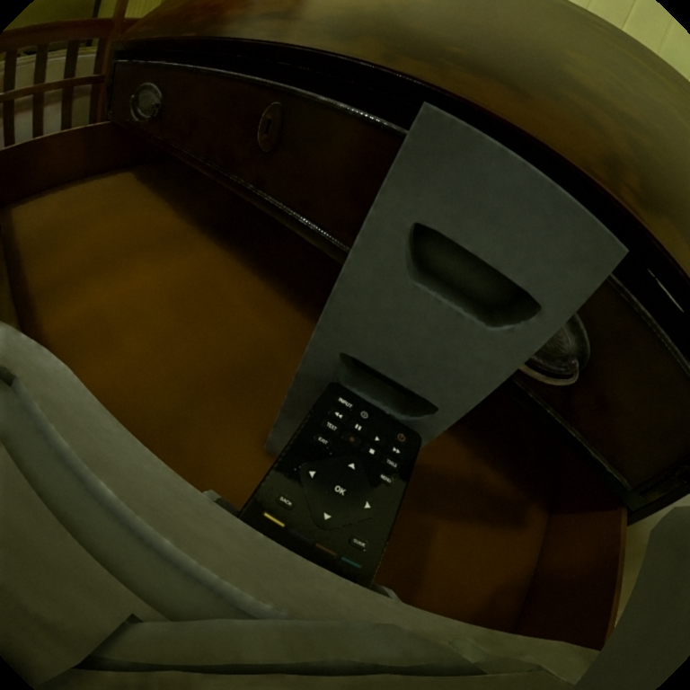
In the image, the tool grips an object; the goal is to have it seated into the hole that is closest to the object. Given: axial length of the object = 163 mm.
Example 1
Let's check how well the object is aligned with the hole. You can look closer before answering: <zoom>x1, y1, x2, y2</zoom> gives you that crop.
<zoom>180, 270, 480, 570</zoom>
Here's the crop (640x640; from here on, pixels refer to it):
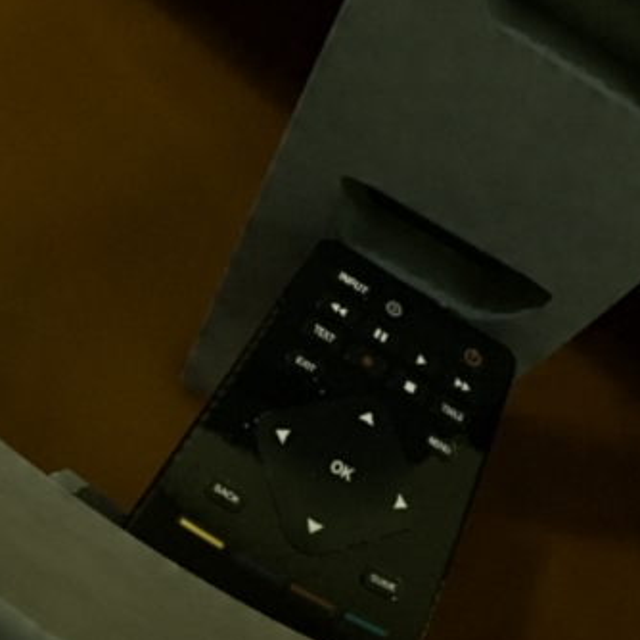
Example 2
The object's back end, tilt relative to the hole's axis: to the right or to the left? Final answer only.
Left
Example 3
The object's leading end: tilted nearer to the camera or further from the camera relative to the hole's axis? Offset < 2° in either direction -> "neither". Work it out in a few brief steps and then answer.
Leading end at [407, 314]
50 mm back along its center line: [323, 483]
If it were straight, that would be at [331, 494]
The difference has a component of 6.5 px nearer to the camera
At about 1.76 px/mm, that's 6.5 / 1.76 = 3.7 mm
Its back end leans asin(3.7 / 50) = 4° that way, so its leading end points further from the camera
=> Further
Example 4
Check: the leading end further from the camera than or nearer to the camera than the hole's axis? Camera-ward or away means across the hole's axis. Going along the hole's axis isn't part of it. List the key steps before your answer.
Leading end at [407, 314], hole at [431, 261]
Gap along the axis ≈ 6.7 mm
Pushed straight in, it lands at [415, 294]
Its miss has a component of 36.6 px further from the camera
Scale that way ≈ 2.7 px/mm
Offset = 36.6 / 2.7 = 13.6 mm
=> Further
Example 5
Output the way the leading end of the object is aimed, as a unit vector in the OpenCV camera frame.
[0.38, -0.52, 0.77]
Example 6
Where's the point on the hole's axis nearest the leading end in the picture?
[423, 281]
